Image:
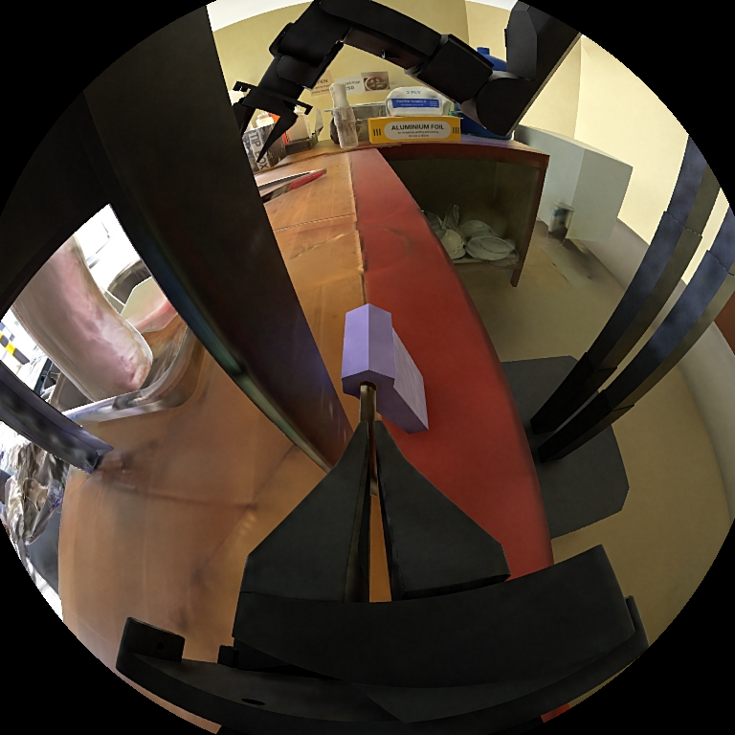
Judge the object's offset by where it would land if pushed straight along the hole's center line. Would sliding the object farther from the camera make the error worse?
Yes
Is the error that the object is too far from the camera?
Yes
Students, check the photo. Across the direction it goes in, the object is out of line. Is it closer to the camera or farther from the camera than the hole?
Farther
